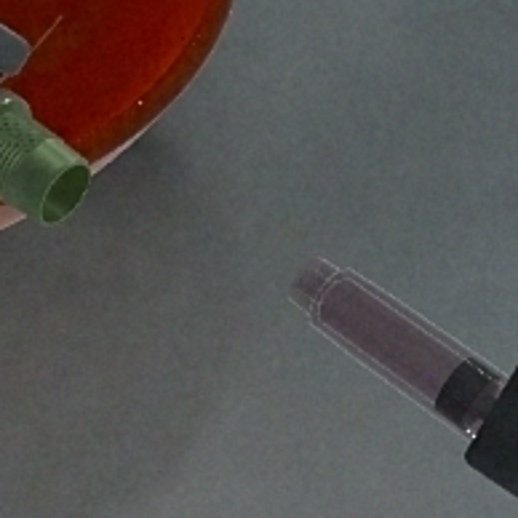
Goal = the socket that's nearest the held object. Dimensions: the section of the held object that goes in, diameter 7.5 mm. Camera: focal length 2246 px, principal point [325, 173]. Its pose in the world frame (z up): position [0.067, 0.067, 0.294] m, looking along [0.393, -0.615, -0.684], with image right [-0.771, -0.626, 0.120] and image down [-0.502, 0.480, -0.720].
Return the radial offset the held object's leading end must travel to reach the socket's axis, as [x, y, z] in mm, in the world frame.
[0.0, 9.5, 0.6]
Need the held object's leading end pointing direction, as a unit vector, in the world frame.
[1.00, 0.00, 0.04]
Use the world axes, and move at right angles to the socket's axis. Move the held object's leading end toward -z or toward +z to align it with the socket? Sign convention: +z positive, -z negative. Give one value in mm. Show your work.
Move toward the bottom of the picture ≈ 7.1 mm, along [0.01, 0.79, -0.62]
Move away from the viewer ≈ -6.3 mm, along [0.01, -0.62, -0.79]
z: 7.1 × -0.62 + -6.3 × -0.79 = 0.6 mm
Answer: 0.6
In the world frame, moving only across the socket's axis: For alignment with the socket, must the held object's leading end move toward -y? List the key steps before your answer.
Move toward the bottom of the picture ≈ 7.1 mm, along [0.01, 0.79, -0.62]
Move away from the viewer ≈ -6.3 mm, along [0.01, -0.62, -0.79]
y: 7.1 × 0.79 + -6.3 × -0.62 = 9.5 mm
Answer: no
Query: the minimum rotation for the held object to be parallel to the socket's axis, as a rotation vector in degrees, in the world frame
[0, 1, 0]
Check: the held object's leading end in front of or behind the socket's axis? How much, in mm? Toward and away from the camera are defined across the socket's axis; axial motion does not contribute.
behind, 6.3 mm
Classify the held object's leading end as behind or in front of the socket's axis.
behind
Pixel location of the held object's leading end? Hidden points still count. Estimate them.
[304, 278]
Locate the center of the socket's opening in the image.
[65, 194]
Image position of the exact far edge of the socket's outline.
[78, 202]
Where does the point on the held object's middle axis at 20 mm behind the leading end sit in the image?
[456, 386]
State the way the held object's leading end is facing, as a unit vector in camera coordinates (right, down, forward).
[-0.77, -0.52, 0.37]
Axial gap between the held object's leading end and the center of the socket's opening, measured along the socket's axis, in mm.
25.3 mm
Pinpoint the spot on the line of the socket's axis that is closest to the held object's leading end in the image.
[246, 322]
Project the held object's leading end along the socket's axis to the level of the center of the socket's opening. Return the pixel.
[126, 155]
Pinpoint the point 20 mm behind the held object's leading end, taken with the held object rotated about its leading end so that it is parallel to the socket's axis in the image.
[457, 383]
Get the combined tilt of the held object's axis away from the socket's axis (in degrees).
1°
